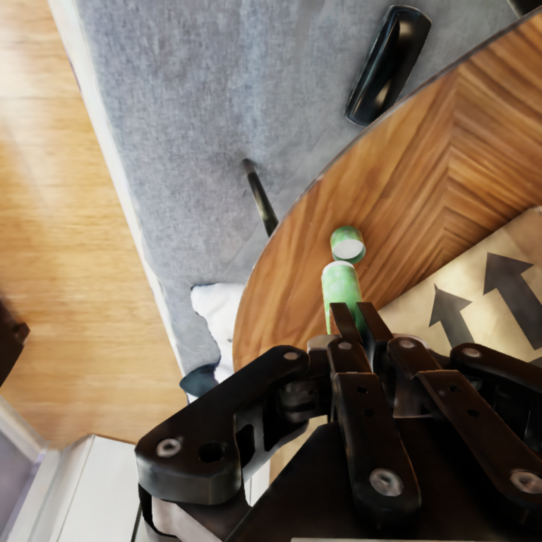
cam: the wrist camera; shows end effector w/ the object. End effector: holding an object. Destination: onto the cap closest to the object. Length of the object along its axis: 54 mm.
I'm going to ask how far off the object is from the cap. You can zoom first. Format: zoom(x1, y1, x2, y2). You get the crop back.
zoom(260, 190, 380, 310)
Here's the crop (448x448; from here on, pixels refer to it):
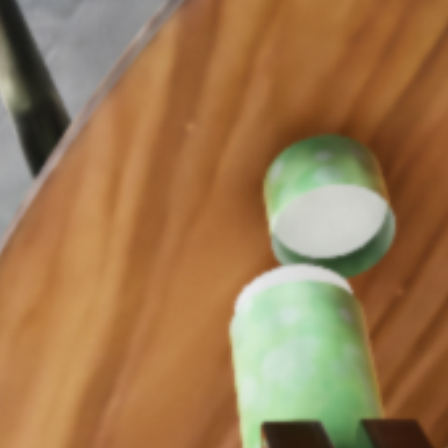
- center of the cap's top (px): (329, 215)
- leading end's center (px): (292, 300)
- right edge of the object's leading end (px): (352, 289)
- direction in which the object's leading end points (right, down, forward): [0.00, -0.74, 0.67]
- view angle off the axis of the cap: 38.2°
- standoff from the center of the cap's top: 22.2 mm
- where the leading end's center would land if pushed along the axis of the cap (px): (276, 203)
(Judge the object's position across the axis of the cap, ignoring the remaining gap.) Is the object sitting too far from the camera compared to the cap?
No
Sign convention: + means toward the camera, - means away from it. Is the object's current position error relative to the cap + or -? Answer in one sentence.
The error is +.
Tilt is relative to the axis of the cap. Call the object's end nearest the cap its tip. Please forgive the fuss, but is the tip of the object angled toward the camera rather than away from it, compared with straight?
Yes
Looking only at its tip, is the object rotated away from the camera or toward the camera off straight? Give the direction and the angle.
Toward the camera, 7.5°
